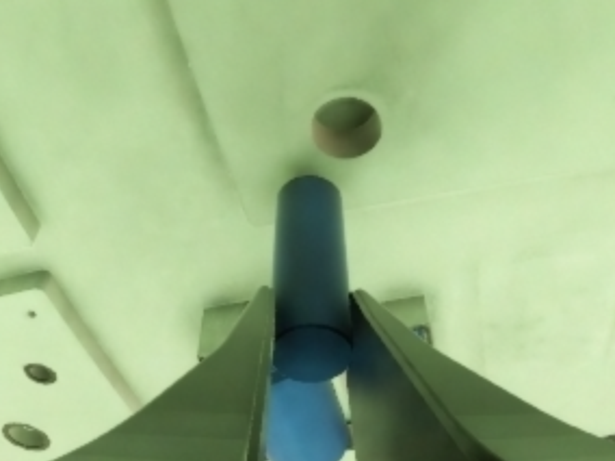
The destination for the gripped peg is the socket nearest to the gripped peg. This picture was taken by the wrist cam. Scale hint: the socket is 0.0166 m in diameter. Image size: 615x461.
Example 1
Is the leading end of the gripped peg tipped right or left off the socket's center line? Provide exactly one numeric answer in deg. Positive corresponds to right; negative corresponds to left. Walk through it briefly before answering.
Leading end at x=309, y=202
50 mm back along its center line: x=311, y=356
If it were straight, that would be at x=312, y=365
The difference has a component of 0.0 px left
At about 5.43 px/mm, that's 0.0 / 5.43 = 0.0 mm
Its tail end leans asin(0.0 / 50) = 0° that way
Answer: 0
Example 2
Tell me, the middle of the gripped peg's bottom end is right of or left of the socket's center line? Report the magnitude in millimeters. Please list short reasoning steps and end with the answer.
Leading end at x=309, y=202, socket at x=345, y=129
Gap along the axis ≈ 6.2 mm
Pushed straight in, it lands at x=309, y=187
Its miss has a component of 39.9 px left
Scale that way ≈ 4.15 px/mm
Offset = 39.9 / 4.15 = 9.6 mm
Answer: left, 9.6 mm
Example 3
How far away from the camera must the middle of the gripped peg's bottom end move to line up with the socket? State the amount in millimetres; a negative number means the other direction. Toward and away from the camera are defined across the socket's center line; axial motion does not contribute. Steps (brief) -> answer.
Leading end at x=309, y=202, socket at x=345, y=129
Gap along the axis ≈ 6.2 mm
Pushed straight in, it lands at x=309, y=187
Its miss has a component of 56.1 px away from the camera
Scale that way ≈ 3.45 px/mm
Offset = 56.1 / 3.45 = 16.3 mm
Answer: -16.3
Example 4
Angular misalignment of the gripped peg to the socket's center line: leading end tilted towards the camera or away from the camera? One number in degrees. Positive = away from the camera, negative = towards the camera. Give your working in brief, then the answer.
If it were straight, the gripped peg would be seen about 37° from end-on
It's seen about 34° from end-on
Its tail end leans 37 - 34 = 3° towards the camera, so its leading end points away from the camera
Answer: 3
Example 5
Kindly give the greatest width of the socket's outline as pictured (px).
71 px
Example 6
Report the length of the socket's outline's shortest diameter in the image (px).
61 px
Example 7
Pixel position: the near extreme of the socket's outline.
x=344, y=97
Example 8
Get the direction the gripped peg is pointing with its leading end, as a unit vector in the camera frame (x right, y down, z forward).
[-0.05, -0.67, 0.74]
